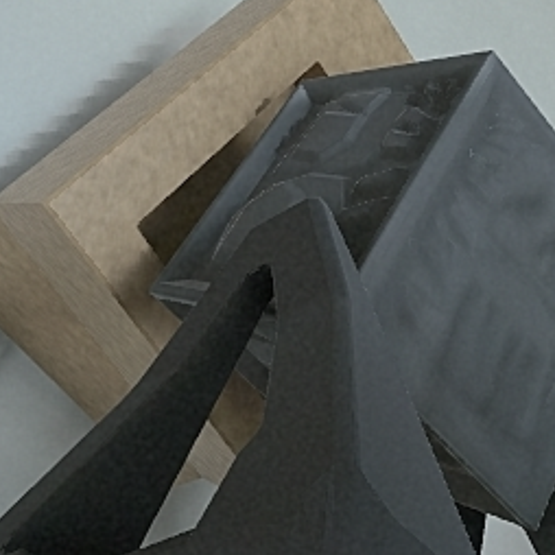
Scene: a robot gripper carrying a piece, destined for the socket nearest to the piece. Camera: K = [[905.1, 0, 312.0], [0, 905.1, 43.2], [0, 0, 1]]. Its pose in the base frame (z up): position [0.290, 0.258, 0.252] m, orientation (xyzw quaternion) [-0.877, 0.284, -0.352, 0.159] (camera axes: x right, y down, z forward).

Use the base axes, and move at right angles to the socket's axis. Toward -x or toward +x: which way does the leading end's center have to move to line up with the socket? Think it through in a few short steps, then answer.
Move toward the bottom of the picture ≈ -4.5 mm, along [-0.58, -0.74, -0.35]
Move further from the camera ≈ 6.0 mm, along [0.80, -0.60, -0.04]
x: -4.5 × -0.58 + 6.0 × 0.8 = 7.4 mm
Answer: +x
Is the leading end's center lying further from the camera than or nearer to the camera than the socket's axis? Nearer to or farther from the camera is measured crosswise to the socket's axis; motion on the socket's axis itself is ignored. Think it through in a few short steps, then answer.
Leading end at [313, 262], socket at [304, 239]
Gap along the axis ≈ 12.3 mm
Pushed straight in, it lands at [280, 259]
Its miss has a component of 22.8 px nearer to the camera
Scale that way ≈ 3.79 px/mm
Offset = 22.8 / 3.79 = 6.0 mm
Answer: nearer
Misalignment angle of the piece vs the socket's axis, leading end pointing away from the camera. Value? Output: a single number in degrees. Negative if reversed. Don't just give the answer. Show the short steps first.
Leading end at [313, 262]
50 mm back along its center line: [497, 282]
If it were straight, that would be at [490, 278]
The difference has a component of 7.8 px further from the camera
At about 4.38 px/mm, that's 7.8 / 4.38 = 1.8 mm
Its tail end leans asin(1.8 / 50) = 2° that way, so its leading end points nearer to the camera
Answer: -2
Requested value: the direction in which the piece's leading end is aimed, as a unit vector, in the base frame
[0.16, 0.33, -0.93]
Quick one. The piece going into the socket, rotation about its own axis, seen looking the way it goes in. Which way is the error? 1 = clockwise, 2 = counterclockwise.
2
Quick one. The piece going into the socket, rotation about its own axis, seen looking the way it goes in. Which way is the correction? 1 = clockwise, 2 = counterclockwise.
1
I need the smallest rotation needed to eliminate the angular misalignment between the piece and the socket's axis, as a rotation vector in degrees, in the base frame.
[-2, -1, -1]
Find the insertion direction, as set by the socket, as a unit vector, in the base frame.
[0.18, 0.30, -0.94]
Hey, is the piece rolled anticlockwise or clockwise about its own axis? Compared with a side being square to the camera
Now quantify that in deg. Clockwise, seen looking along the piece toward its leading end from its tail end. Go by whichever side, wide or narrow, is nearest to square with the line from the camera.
33° clockwise
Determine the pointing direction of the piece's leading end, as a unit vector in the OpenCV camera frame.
[-0.60, 0.13, 0.79]
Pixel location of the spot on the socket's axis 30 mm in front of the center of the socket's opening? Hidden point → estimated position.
[391, 244]
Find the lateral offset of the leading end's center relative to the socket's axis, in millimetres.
7.5
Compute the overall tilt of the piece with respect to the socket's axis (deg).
2
